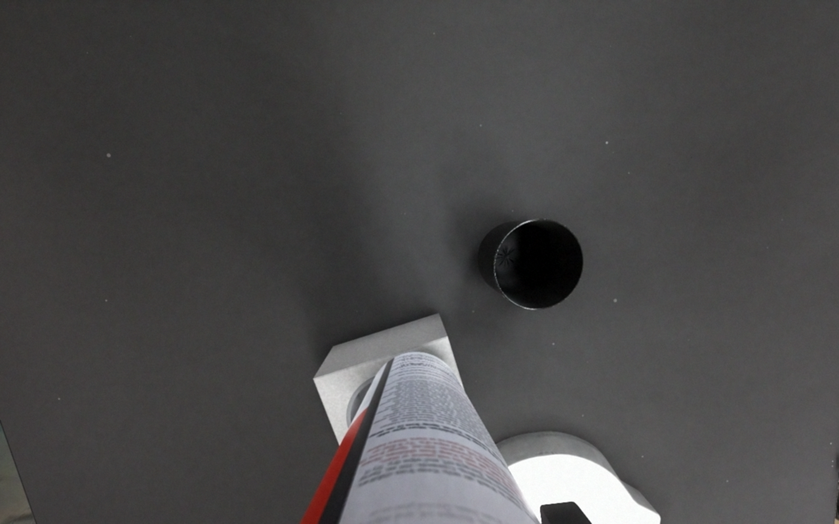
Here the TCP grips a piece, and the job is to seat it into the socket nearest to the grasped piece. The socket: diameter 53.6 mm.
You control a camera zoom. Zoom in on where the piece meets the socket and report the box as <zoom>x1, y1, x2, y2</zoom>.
<zoom>260, 224, 560, 524</zoom>
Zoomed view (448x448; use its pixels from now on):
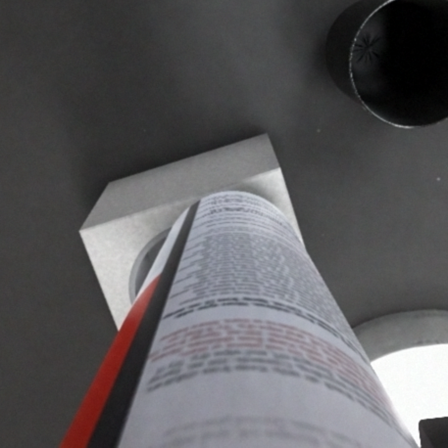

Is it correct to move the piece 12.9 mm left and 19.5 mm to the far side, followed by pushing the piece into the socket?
Not yet. Swing the piece's tail end 16° to the far side, pivoting on its leading end. Then make that move, and push it straight in.

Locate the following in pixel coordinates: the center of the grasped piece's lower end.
(232, 259)

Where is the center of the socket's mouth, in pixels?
(199, 287)

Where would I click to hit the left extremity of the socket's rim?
(134, 288)

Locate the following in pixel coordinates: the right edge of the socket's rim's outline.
(263, 286)

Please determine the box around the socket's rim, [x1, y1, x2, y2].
[135, 227, 263, 344]

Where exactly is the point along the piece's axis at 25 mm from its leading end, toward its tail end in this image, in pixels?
(232, 286)

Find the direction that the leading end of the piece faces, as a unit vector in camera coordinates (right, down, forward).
[-0.02, 0.15, 0.99]

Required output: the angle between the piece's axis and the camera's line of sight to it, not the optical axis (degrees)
18

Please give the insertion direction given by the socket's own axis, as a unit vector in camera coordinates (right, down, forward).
[-0.05, -0.13, 0.99]

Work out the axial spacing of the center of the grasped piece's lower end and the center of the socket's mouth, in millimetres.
10.5

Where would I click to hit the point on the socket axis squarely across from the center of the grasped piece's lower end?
(198, 305)

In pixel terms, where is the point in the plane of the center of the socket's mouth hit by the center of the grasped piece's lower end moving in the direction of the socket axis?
(231, 243)
